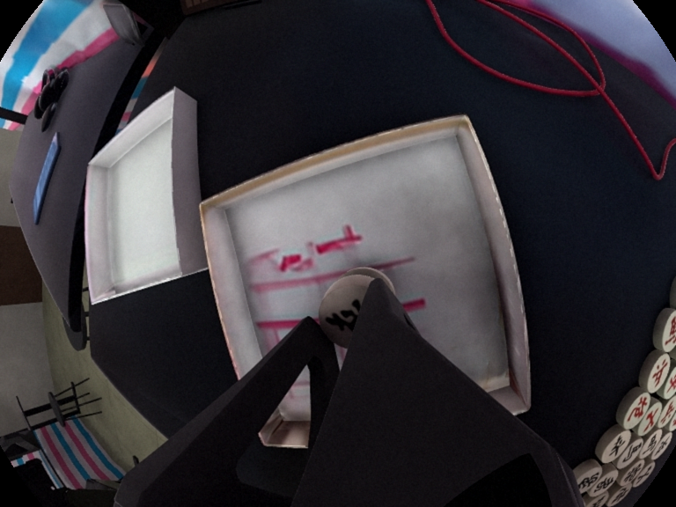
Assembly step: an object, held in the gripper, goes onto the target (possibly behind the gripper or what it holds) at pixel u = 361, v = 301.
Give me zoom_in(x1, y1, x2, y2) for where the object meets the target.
zoom_in(280, 240, 410, 370)
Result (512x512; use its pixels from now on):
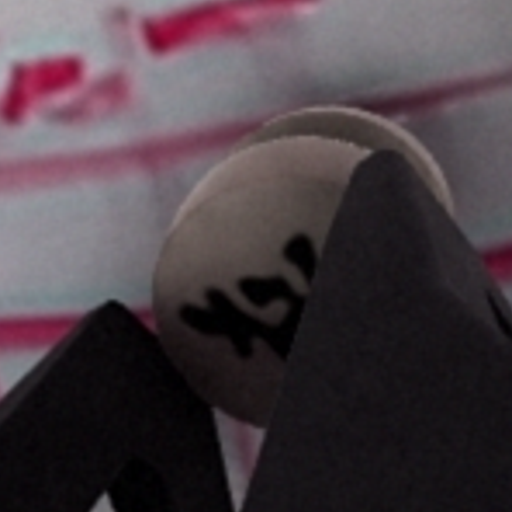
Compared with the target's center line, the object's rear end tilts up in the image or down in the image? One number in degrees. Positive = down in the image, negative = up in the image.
+17
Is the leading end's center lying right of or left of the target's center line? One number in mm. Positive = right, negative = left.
-0.2
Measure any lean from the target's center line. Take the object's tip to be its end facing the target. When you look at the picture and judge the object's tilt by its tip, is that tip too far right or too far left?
The tip is too far left.
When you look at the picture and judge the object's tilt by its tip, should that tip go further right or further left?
The tip should go further right.
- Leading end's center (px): [309, 263]
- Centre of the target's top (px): [320, 242]
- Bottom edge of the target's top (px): [319, 369]
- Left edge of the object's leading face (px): [174, 260]
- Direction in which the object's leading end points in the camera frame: [0.18, -0.27, 0.95]
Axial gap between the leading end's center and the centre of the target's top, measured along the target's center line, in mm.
Can't tell exactly when looking along the axis: about 3 to 14 mm. A side view would help.
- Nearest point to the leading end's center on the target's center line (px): [311, 251]
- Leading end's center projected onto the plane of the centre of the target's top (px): [318, 253]
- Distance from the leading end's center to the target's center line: 1.1 mm
